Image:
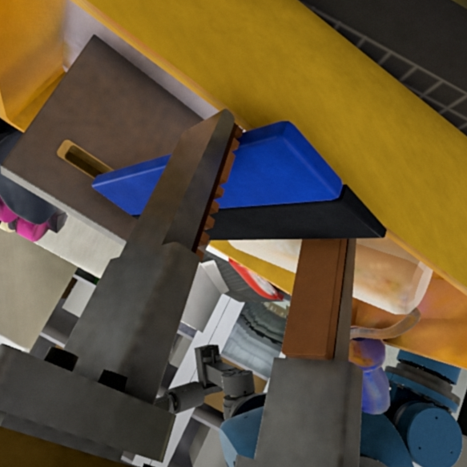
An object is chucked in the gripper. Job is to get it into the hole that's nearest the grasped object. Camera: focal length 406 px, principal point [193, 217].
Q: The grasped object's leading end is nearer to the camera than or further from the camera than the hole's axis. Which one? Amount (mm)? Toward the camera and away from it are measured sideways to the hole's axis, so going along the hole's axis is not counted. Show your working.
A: Leading end at [136, 212], hole at [116, 182]
Gap along the axis ≈ 10.6 mm
Pushed straight in, it lands at [129, 213]
Its miss has a component of 3.5 px further from the camera
Scale that way ≈ 2.15 px/mm
Offset = 3.5 / 2.15 = 1.6 mm
So: Further, 1.6 mm

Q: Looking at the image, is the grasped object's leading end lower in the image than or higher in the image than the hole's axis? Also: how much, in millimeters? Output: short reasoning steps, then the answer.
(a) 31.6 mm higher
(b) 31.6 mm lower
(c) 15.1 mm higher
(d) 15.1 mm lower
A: Leading end at [136, 212], hole at [116, 182]
Gap along the axis ≈ 10.6 mm
Pushed straight in, it lands at [129, 213]
Its miss has a component of 33.6 px toward the bottom of the picture
Scale that way ≈ 2.22 px/mm
Offset = 33.6 / 2.22 = 15.1 mm
So: d

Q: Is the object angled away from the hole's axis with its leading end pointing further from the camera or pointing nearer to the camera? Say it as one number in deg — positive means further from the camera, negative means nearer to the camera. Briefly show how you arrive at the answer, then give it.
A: If it were straight, the object would be seen about 17° from end-on
It's seen about 31° from end-on
Its back end leans 31 - 17 = 14° further from the camera, so its leading end points nearer to the camera
So: -14

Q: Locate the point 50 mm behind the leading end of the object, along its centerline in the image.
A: [212, 205]

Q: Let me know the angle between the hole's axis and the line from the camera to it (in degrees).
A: 15 degrees

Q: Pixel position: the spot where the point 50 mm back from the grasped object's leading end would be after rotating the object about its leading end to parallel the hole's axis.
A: [181, 206]

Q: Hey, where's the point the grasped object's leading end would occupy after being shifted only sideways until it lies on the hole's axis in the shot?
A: [122, 179]
